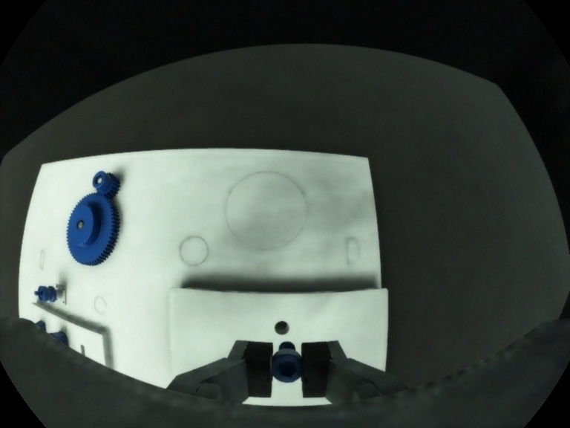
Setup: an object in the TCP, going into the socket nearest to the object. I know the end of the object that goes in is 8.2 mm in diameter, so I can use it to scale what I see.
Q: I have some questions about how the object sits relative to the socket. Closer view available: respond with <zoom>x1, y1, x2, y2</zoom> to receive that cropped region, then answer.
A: <zoom>250, 280, 350, 380</zoom>
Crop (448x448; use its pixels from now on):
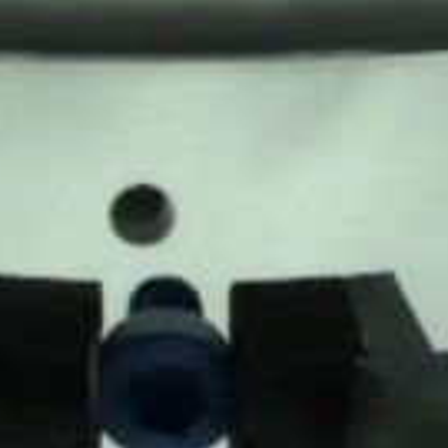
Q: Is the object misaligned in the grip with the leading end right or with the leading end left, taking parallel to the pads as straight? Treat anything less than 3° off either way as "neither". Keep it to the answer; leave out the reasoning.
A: neither
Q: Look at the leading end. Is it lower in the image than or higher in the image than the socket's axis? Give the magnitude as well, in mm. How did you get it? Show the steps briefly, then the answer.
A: Leading end at (164,307), socket at (143,214)
Gap along the axis ≈ 31.6 mm
Pushed straight in, it lands at (141,242)
Its miss has a component of 27.1 px down in the image
Scale that way ≈ 6.65 px/mm
Offset = 27.1 / 6.65 = 4.1 mm
Answer: lower, 4.1 mm
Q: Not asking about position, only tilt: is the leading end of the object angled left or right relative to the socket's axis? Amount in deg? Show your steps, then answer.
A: Leading end at (164,307)
20 mm back along its center line: (163,367)
If it were straight, that would be at (187,370)
The difference has a component of 24.0 px left
At about 10.93 px/mm, that's 24.0 / 10.93 = 2.2 mm
Its back end leans asin(2.2 / 20) = 6° that way, so its leading end points right
Answer: right, 6°
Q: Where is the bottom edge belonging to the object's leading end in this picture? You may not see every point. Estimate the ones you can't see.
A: (164,341)
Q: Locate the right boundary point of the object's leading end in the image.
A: (202,307)
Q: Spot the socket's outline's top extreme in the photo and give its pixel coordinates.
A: (143,184)
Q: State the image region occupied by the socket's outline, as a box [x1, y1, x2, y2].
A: [111, 184, 174, 244]
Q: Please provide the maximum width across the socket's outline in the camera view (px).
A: 64 px
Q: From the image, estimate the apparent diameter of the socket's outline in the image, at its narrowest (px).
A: 60 px
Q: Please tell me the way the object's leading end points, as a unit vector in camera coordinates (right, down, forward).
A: [0.02, 0.31, 0.95]
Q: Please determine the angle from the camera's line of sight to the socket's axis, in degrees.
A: 13°
